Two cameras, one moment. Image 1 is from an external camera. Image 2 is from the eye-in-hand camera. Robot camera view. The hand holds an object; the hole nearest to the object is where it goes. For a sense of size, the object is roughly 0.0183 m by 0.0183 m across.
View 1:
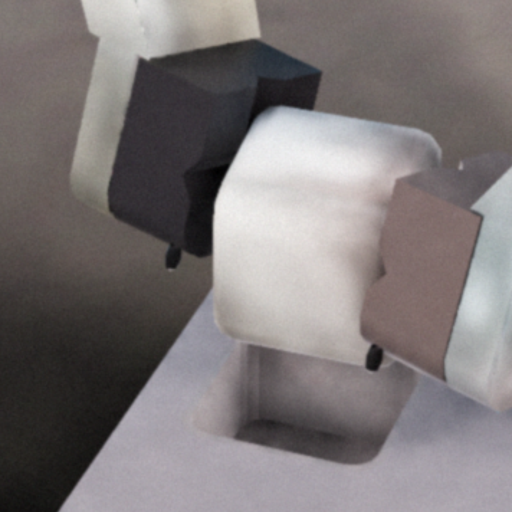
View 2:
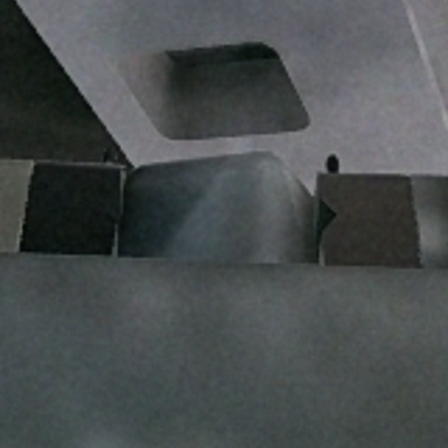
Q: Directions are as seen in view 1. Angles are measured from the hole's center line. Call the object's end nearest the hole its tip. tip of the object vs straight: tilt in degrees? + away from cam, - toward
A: +5°
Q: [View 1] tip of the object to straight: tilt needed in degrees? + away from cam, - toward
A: -5°
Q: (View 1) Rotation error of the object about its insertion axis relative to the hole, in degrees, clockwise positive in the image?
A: -4
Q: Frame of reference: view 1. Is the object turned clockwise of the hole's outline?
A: No.
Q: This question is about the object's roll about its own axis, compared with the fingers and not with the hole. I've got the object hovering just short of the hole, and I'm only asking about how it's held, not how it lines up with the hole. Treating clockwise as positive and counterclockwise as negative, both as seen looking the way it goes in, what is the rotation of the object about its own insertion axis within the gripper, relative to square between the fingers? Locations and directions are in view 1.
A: -22°
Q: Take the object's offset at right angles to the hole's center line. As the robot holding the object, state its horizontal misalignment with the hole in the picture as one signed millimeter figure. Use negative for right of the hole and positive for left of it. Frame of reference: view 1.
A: -1.6 mm
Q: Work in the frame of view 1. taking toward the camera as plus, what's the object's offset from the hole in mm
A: +1.4 mm
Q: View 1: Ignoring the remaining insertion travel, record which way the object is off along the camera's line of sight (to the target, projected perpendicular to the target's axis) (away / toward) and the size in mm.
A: Toward, 1.4 mm
